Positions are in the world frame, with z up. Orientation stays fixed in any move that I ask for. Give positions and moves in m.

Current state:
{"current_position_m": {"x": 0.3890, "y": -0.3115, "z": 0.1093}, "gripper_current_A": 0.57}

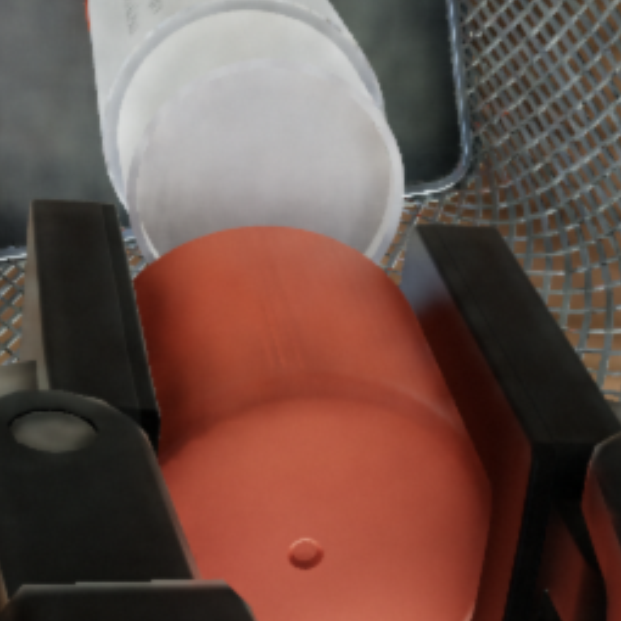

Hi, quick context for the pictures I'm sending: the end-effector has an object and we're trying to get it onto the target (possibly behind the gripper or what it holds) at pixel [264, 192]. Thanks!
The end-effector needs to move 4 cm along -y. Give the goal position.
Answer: {"x": 0.3890, "y": -0.3515, "z": 0.1093}
